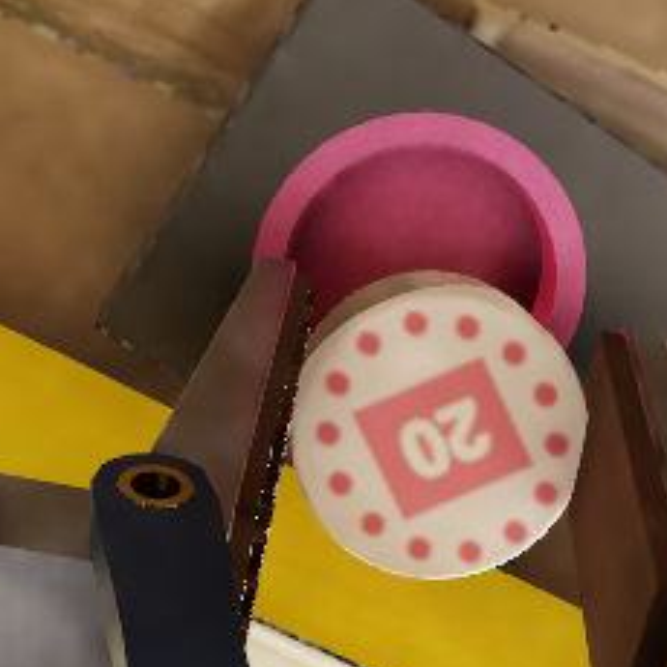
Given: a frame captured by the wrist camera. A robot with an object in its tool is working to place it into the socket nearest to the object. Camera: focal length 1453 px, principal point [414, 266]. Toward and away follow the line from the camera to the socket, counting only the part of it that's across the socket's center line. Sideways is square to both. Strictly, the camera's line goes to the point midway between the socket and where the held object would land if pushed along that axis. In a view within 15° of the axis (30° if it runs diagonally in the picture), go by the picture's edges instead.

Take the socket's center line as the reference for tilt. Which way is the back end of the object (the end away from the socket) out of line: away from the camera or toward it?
Toward it
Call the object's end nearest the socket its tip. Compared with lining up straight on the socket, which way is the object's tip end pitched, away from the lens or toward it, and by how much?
Away from the lens, 3°
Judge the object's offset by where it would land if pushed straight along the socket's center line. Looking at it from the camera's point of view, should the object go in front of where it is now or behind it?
front
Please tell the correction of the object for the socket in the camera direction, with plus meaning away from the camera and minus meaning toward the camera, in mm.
-12.7 mm
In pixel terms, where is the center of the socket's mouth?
[420, 281]
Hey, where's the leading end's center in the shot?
[426, 405]
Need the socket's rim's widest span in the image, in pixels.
276 px
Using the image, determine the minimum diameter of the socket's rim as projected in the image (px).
265 px
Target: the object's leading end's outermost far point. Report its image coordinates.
[481, 522]
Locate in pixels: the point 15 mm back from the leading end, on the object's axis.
[442, 437]
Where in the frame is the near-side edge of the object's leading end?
[369, 283]
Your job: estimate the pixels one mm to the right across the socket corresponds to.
7.6
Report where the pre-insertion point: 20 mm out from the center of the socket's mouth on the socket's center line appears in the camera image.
[441, 319]
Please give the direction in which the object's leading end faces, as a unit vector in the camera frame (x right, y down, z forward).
[-0.11, -0.16, 0.98]
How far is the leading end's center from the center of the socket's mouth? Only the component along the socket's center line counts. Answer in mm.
9.1 mm
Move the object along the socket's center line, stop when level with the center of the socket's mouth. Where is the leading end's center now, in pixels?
[417, 383]
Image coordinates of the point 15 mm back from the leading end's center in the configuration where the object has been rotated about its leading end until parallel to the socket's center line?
[442, 445]
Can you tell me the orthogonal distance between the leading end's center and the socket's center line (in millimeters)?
14.1 mm
